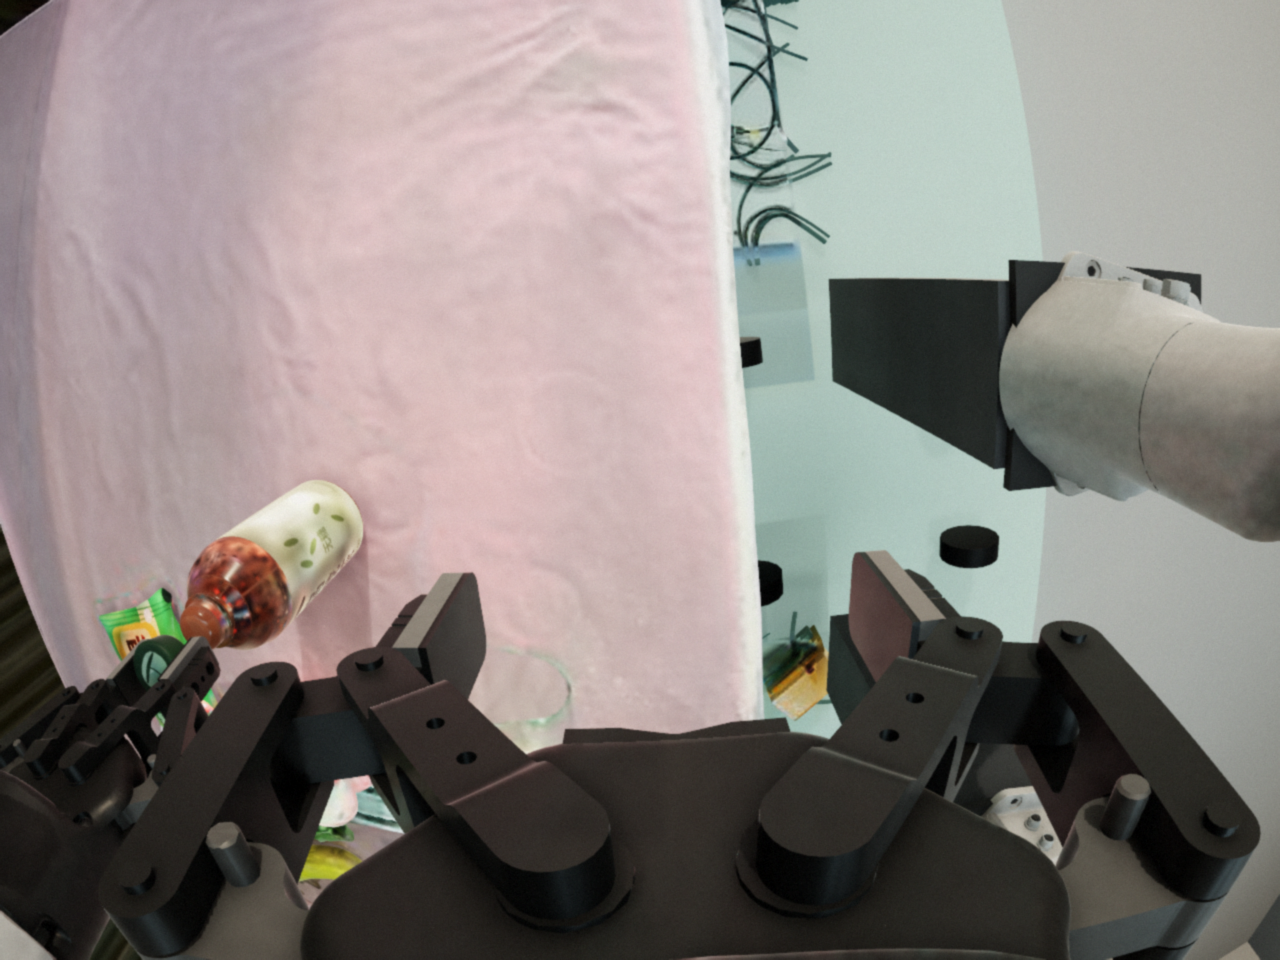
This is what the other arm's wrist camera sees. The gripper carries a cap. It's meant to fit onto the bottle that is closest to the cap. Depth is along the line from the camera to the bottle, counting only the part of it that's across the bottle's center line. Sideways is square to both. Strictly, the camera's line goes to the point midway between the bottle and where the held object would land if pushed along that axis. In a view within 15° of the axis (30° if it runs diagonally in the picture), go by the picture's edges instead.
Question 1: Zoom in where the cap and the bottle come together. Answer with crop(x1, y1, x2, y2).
crop(130, 600, 240, 710)
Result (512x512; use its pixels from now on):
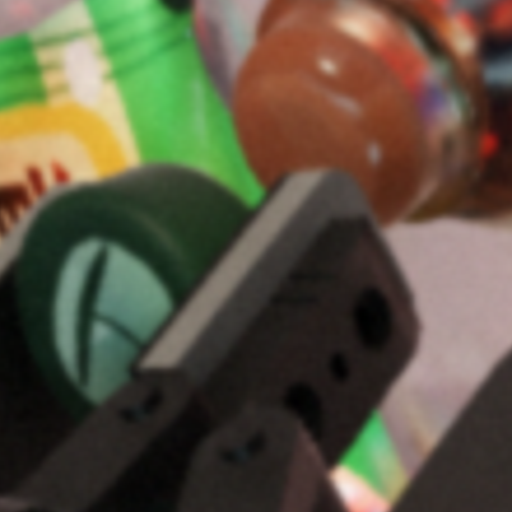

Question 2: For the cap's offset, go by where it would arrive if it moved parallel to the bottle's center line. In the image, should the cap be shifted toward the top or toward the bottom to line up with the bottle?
Toward the top

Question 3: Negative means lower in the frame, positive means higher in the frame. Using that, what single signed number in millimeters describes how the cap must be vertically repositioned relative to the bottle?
+3.9 mm

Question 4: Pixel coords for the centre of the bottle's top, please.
(300, 156)

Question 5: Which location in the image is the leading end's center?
(203, 294)

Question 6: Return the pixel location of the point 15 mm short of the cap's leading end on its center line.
(119, 331)

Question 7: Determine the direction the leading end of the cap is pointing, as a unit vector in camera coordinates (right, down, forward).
[0.00, -0.03, 1.00]

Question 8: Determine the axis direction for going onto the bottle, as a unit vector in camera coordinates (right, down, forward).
[-0.01, -0.29, 0.96]

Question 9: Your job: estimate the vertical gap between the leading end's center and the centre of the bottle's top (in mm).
23.9 mm

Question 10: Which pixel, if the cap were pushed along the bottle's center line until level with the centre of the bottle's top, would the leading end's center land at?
(316, 188)

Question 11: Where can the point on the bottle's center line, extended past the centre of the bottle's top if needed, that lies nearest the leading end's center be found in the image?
(186, 261)
